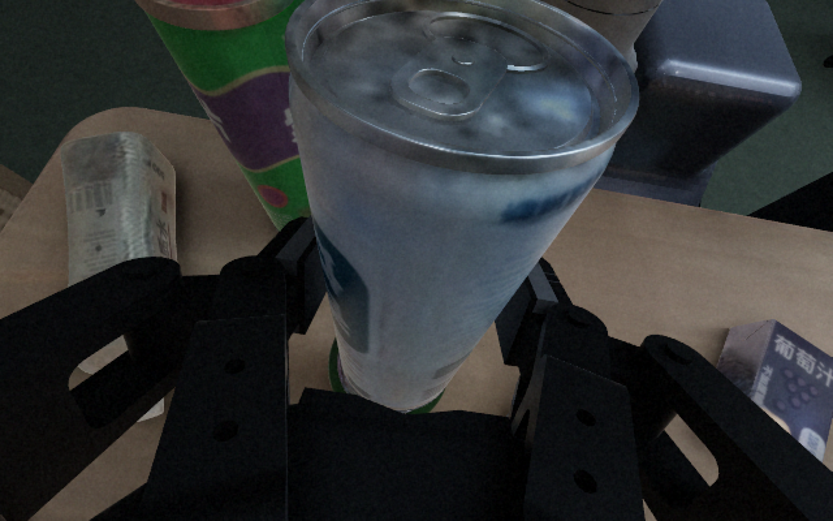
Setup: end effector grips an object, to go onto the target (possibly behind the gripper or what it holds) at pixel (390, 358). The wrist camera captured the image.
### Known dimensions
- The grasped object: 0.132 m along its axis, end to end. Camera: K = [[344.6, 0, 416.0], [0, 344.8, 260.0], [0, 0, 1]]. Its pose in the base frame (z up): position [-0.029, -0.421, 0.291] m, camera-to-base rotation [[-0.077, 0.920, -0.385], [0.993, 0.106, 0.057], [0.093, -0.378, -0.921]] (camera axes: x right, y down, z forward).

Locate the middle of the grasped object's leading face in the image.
(398, 350)
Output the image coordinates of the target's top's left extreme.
(336, 357)
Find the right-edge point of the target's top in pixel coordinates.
(443, 358)
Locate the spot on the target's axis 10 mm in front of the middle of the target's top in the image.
(391, 355)
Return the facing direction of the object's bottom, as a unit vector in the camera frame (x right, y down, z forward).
[-0.12, 0.55, 0.82]
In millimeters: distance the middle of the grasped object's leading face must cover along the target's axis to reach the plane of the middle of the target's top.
Can't tell exactly when looking along the axis: probably 2 to 21 mm. A look from the side would settle it.
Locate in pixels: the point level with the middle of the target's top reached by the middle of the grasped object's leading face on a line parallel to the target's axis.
(397, 354)
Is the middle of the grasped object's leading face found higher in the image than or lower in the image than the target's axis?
higher
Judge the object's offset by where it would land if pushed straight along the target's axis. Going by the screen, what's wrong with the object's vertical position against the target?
It's high
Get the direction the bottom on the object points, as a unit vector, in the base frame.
[0.20, -0.01, -0.98]
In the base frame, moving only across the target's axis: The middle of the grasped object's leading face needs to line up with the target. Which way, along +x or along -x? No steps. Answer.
+x
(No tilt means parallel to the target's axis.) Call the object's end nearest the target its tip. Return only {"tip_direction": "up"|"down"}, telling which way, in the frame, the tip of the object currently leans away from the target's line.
{"tip_direction": "down"}
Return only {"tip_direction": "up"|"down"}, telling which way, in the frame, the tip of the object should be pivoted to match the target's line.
{"tip_direction": "up"}
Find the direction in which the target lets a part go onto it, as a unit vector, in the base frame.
[0.00, 0.00, -1.00]
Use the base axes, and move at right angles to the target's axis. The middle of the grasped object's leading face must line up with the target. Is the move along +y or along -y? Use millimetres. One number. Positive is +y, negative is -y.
-3.1
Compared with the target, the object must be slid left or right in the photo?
Left
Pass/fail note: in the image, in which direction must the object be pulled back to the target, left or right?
Left
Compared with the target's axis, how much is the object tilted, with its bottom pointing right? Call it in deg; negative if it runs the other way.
-1
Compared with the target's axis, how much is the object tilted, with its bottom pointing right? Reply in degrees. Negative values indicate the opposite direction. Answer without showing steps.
-1
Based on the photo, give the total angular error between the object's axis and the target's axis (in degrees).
12
